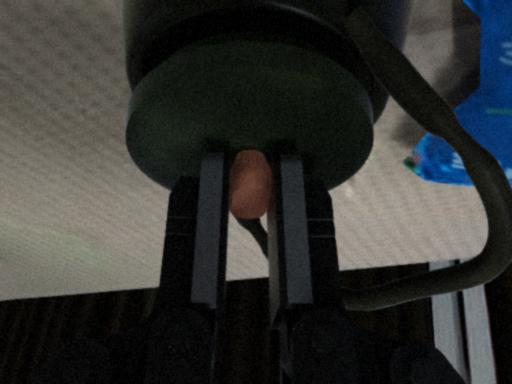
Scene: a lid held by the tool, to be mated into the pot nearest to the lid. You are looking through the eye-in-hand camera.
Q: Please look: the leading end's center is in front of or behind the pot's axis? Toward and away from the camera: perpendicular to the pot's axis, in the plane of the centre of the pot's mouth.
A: in front
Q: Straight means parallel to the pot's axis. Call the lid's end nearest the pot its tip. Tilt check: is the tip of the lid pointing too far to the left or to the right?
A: left
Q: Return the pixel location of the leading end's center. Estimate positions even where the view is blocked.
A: (250,107)
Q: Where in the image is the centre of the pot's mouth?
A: (255,101)
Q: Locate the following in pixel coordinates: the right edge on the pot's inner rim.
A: (371,116)
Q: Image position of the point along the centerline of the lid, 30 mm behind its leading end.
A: (250,201)
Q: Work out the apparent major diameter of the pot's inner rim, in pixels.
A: 239 px
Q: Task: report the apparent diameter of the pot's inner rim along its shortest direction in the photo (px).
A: 155 px
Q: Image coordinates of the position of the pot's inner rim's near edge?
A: (267,7)
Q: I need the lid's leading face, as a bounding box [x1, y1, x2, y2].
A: [149, 31, 350, 160]
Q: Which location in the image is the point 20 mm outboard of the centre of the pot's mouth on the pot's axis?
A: (248,158)
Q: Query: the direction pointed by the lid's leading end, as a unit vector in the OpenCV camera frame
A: [-0.01, -0.88, 0.48]
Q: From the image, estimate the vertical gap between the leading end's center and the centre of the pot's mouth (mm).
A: 5 mm
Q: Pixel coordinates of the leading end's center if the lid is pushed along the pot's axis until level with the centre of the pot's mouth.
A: (251,92)
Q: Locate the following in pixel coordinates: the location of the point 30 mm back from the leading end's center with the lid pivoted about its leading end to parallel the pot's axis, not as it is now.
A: (238,200)
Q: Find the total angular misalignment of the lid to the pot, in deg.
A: 6°
